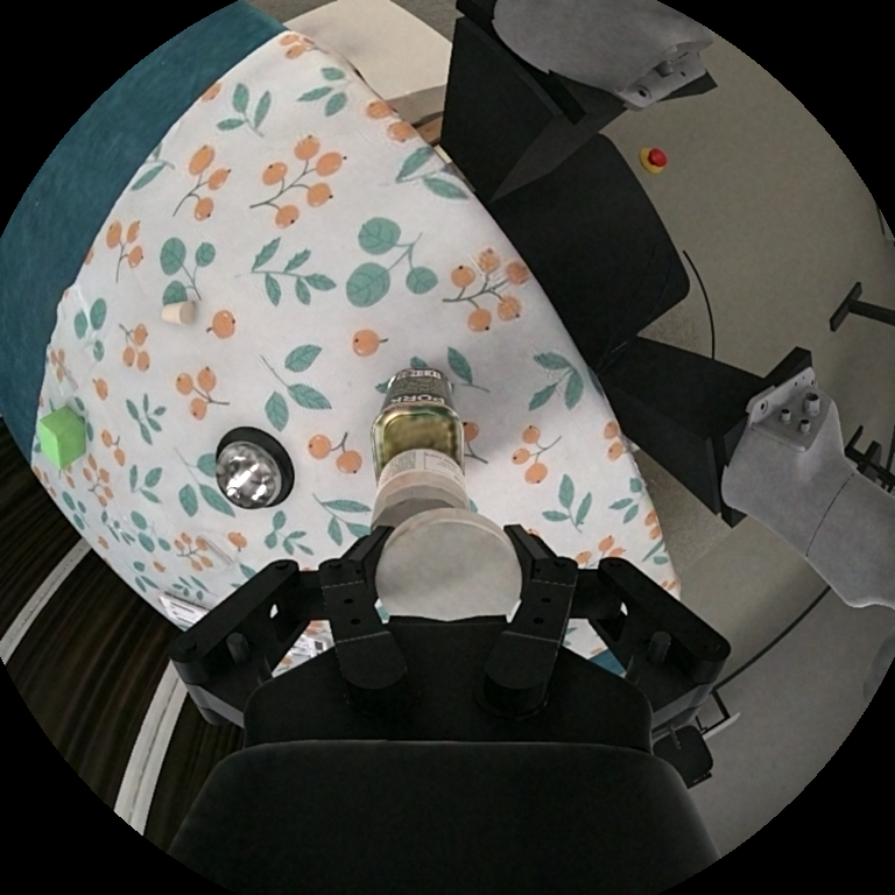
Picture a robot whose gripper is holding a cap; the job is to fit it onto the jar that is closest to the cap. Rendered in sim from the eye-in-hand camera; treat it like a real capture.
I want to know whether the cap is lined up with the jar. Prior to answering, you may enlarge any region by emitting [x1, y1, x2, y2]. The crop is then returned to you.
[280, 410, 570, 700]
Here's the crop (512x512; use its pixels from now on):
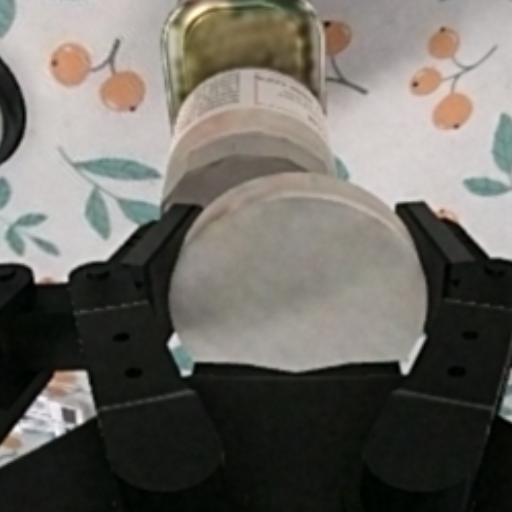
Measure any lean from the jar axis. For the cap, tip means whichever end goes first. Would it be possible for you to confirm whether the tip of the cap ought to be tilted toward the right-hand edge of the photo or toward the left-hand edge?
It ought to be tilted toward the left-hand edge.
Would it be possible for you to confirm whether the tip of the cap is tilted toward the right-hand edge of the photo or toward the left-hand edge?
It is tilted toward the right-hand edge.
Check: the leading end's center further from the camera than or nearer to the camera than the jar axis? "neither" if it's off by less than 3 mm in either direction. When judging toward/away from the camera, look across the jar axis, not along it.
neither
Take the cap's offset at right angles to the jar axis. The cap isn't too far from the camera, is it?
No, it isn't.
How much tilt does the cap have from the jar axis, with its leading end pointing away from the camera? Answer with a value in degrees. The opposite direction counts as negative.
15.2
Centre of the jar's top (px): (251,232)
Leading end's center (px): (298,284)
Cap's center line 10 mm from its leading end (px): (298,307)
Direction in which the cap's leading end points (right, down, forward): [0.01, -0.17, 0.99]
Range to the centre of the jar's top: 15.6 cm
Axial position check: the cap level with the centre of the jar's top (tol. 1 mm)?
No
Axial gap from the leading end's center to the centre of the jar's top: 22 mm
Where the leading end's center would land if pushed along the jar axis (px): (292,223)
